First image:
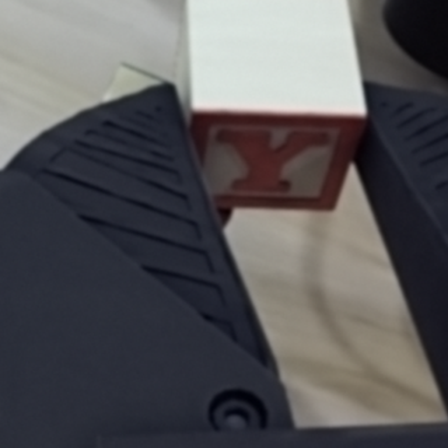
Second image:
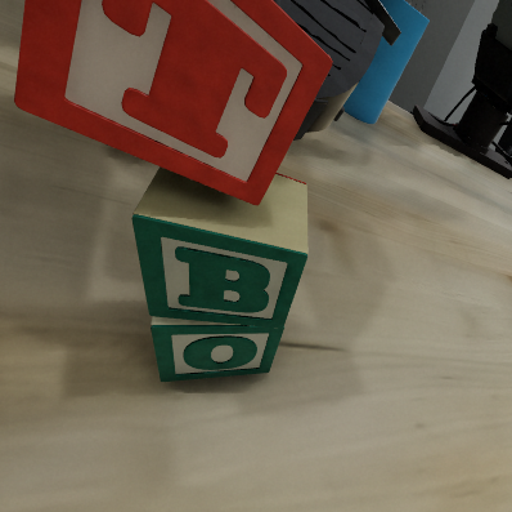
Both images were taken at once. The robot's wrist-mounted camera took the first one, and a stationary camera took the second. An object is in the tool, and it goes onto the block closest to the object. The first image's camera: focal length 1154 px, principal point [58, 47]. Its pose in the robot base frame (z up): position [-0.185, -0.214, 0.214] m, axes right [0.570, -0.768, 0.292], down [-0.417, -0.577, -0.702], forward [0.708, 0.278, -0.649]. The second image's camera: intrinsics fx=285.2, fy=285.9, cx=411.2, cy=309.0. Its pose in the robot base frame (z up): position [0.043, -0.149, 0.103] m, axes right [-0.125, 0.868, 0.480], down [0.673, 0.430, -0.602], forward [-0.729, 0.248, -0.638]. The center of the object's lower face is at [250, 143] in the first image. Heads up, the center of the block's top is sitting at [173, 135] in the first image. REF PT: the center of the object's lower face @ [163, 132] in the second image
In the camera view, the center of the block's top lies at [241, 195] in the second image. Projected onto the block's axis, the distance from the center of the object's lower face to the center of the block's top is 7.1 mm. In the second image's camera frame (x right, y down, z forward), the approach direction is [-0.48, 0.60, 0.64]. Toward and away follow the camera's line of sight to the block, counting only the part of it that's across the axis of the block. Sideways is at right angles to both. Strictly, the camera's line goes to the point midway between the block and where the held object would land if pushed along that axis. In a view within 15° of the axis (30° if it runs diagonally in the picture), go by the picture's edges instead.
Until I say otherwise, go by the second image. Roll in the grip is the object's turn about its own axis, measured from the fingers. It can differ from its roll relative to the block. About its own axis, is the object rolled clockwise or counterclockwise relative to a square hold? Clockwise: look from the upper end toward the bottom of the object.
Clockwise
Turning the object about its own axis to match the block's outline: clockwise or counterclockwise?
Clockwise
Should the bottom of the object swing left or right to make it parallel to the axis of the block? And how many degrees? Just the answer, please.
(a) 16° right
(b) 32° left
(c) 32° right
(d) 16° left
a
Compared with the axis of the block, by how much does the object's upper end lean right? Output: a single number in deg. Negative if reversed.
16
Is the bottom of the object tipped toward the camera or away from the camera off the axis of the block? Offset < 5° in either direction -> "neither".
Toward
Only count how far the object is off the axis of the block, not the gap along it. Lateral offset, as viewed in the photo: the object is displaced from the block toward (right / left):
Left
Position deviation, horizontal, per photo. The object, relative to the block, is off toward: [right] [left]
Left
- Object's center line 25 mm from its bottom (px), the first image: [268, 61]
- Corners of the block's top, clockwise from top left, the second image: [175, 136], [308, 183], [309, 256], [128, 215]
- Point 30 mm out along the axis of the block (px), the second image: [259, 31]
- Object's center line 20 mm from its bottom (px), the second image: [200, 19]
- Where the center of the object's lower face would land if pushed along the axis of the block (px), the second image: [165, 167]
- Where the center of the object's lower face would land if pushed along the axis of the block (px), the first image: [235, 166]
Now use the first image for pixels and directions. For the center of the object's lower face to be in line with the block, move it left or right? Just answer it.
Left
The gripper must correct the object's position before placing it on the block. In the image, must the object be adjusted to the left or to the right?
To the left
